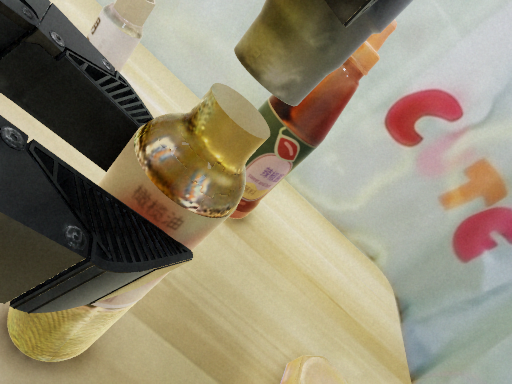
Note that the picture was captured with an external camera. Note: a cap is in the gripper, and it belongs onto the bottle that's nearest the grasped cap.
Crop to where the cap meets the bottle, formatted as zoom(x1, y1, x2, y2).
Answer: zoom(140, 0, 340, 200)
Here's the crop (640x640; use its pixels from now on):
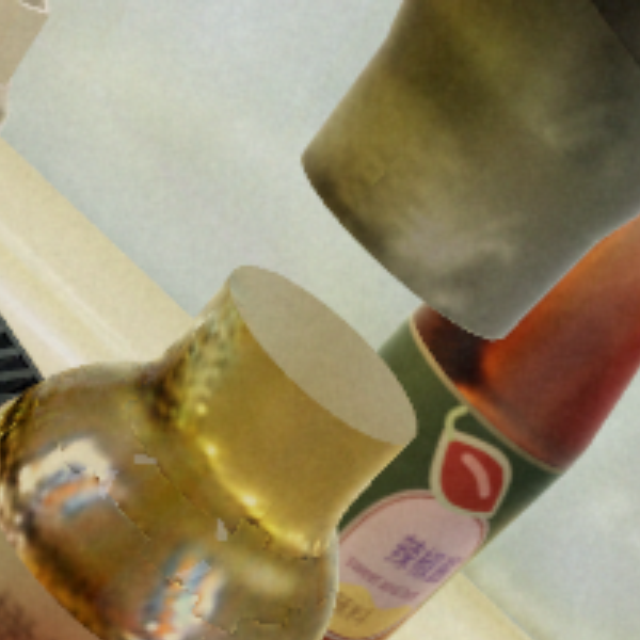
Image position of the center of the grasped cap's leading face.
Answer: (405, 247)
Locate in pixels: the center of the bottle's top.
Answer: (328, 353)
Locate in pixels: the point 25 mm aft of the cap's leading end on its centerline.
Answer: (586, 31)
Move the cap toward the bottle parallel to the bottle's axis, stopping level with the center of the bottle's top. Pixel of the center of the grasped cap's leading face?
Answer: (325, 338)
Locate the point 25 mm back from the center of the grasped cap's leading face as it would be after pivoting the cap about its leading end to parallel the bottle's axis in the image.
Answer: (590, 35)
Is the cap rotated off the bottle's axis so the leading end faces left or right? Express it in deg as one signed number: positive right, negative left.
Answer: 1
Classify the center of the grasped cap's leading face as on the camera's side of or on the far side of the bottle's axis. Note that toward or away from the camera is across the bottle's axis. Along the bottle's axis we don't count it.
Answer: Far side
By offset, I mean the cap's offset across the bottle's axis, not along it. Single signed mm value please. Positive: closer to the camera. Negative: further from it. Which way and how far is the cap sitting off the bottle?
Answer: -3.1
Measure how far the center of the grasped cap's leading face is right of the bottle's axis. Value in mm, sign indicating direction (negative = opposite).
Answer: -1.3
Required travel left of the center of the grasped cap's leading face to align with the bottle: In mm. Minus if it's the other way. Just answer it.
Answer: -1.3
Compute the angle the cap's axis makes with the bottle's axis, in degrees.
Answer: 1°
